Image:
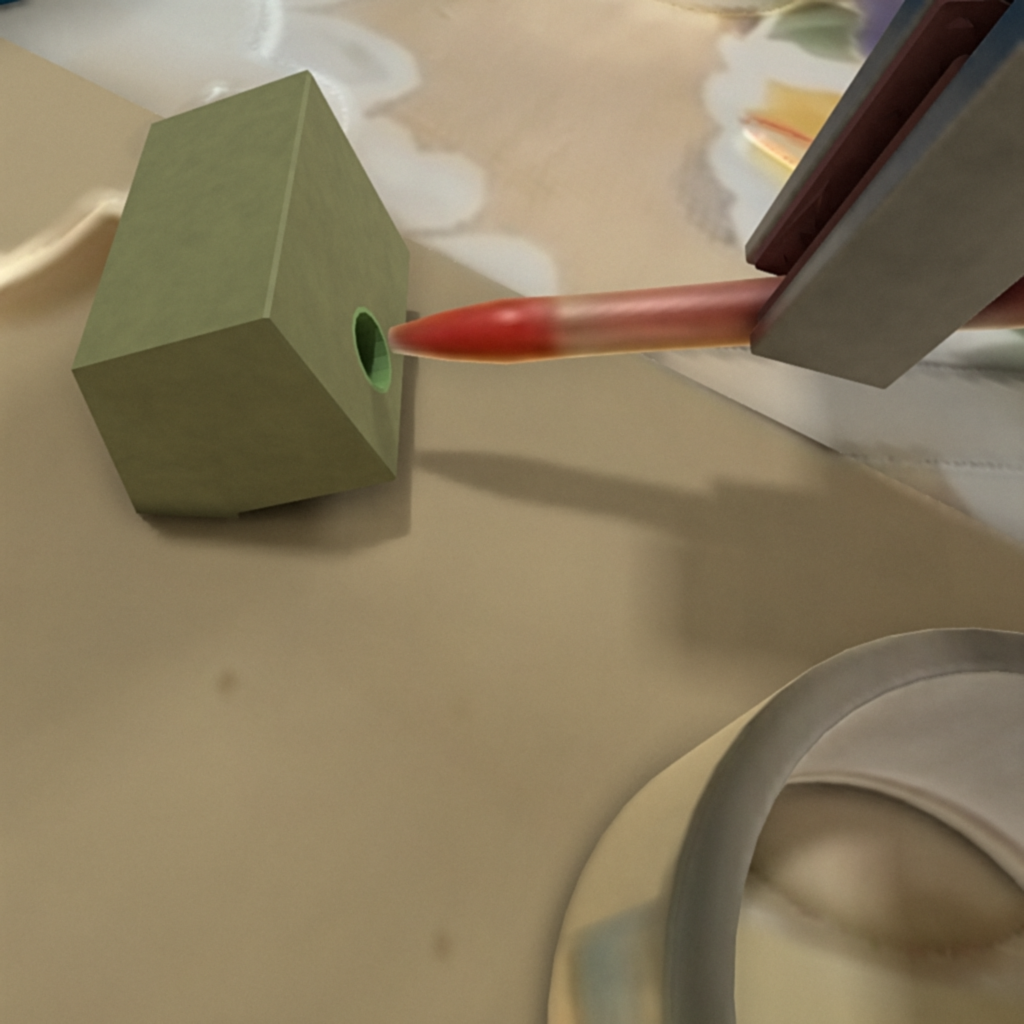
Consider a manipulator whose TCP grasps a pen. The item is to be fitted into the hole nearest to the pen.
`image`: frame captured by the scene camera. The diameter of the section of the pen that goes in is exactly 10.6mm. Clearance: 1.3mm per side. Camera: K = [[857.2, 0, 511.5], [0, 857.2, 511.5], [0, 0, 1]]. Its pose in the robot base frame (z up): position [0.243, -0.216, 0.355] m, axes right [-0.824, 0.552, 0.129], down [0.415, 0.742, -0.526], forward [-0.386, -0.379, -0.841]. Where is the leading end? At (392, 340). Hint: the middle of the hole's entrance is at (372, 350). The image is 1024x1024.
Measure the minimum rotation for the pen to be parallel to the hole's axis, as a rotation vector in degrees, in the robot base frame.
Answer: [5, 3, 6]

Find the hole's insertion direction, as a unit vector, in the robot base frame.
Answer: [0.76, -0.49, -0.43]

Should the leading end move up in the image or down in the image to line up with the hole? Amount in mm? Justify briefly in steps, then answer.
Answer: Leading end at (392, 340), hole at (372, 350)
Gap along the axis ≈ 4.3 mm
Pushed straight in, it lands at (370, 345)
Its miss has a component of 4.9 px up in the image
Scale that way ≈ 5.96 px/mm
Offset = 4.9 / 5.96 = 0.8 mm
Final answer: 0.8 mm down

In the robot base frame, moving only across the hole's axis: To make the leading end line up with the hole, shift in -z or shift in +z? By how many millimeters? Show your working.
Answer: Move down in the image ≈ 0.8 mm, along [0.11, 0.75, -0.65]
Move away from the camera ≈ 0.7 mm, along [-0.64, -0.45, -0.62]
z: 0.8 × -0.65 + 0.7 × -0.62 = -1.0 mm
Final answer: 1.0 mm -z

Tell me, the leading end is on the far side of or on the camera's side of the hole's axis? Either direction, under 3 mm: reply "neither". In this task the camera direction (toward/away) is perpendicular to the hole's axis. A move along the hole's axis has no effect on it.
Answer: neither

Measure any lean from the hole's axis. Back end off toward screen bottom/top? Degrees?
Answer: Toward screen bottom, 9°

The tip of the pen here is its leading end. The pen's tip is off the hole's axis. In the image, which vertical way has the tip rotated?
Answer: Up

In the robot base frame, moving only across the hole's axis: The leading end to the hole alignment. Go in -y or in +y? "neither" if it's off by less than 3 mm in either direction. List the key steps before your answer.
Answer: Move down in the image ≈ 0.8 mm, along [0.11, 0.75, -0.65]
Move away from the camera ≈ 0.7 mm, along [-0.64, -0.45, -0.62]
y: 0.8 × 0.75 + 0.7 × -0.45 = 0.3 mm
Final answer: neither
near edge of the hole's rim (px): (358, 353)
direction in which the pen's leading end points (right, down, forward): [-0.97, 0.03, 0.24]
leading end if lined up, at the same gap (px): (395, 344)
